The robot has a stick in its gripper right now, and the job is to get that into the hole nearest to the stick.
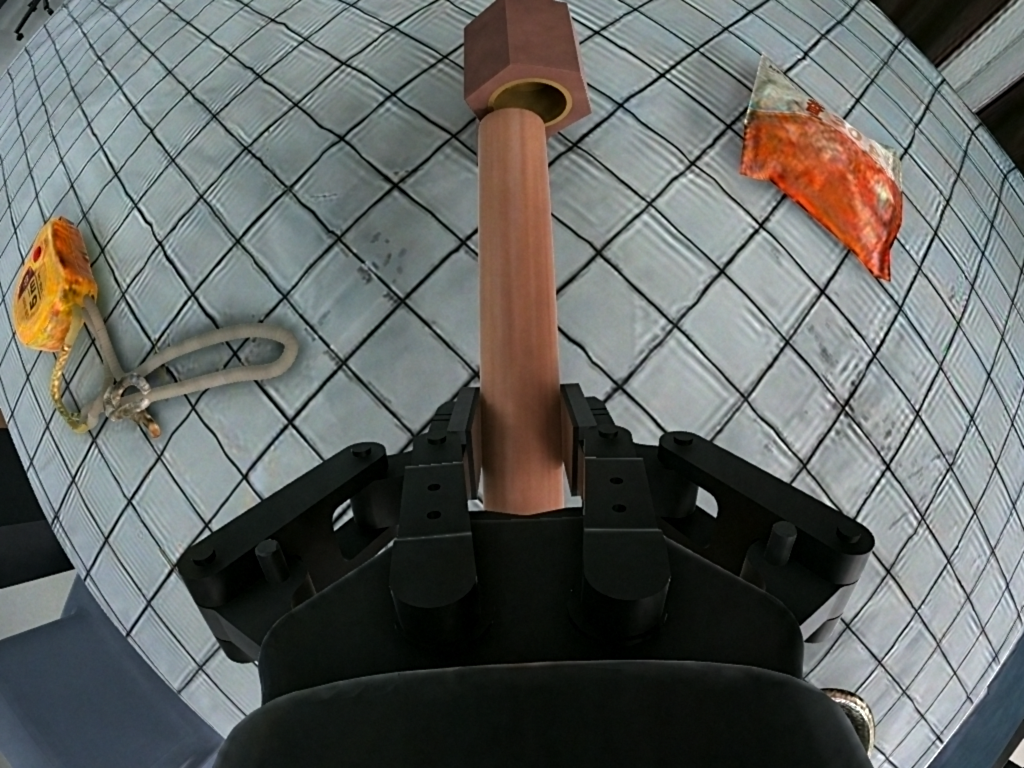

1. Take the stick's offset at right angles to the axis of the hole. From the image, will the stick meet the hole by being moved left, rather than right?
No
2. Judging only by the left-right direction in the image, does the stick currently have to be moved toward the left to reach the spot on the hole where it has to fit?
No
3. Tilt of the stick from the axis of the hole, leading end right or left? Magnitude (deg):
right, 1 degree
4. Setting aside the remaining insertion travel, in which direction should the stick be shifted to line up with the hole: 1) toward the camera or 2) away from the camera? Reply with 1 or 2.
1
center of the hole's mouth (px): [530, 105]
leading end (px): [511, 126]
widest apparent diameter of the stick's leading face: 66 px
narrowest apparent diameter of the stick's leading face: 39 px
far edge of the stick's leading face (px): [513, 145]
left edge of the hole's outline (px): [493, 108]
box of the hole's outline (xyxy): [493, 82, 566, 126]
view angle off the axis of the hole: 51 degrees
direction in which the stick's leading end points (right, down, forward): [-0.03, -0.99, 0.12]
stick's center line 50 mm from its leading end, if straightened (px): [518, 237]
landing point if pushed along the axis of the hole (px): [510, 117]
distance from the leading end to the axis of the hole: 10.6 mm
